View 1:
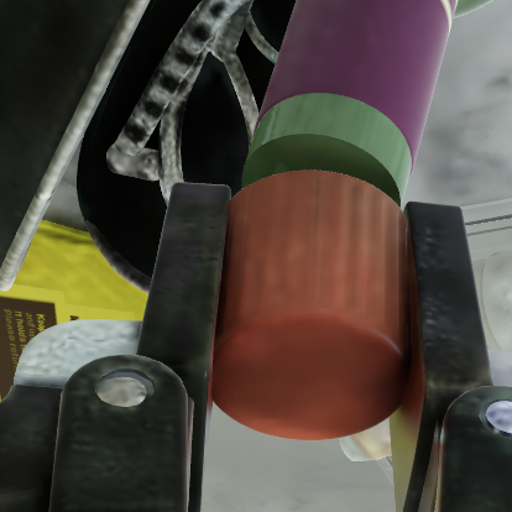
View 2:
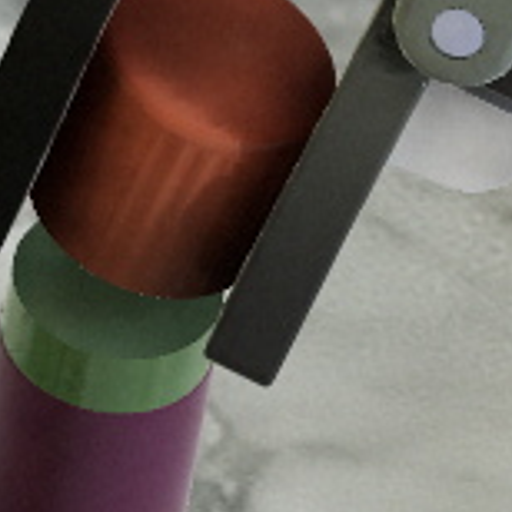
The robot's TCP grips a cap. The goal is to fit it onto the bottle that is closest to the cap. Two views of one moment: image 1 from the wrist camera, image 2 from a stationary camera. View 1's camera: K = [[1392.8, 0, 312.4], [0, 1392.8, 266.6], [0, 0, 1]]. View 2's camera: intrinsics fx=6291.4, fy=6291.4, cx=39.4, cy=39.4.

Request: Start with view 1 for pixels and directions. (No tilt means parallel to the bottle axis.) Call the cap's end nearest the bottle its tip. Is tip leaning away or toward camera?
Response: away
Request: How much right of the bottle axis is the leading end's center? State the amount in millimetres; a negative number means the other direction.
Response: +0.7
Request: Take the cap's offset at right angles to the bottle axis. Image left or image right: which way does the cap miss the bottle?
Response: Image right
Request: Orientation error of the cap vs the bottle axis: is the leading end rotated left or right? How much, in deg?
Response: Left, 10°
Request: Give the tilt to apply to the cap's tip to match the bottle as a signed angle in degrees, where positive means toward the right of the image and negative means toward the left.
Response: +10°
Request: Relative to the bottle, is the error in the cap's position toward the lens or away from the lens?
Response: Toward the lens
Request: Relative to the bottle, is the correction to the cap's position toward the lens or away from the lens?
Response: Away from the lens
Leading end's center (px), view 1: (312,240)
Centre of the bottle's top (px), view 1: (320,194)
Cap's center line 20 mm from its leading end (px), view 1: (306,370)
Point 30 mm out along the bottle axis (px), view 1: (265,382)
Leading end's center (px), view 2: (146,203)
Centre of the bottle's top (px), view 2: (118,278)
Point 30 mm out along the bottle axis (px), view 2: (162,56)
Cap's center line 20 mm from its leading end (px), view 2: (213,63)
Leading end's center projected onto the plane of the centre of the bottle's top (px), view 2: (132,269)
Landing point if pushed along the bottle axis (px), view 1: (328,186)
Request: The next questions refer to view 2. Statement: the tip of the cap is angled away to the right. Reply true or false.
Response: false
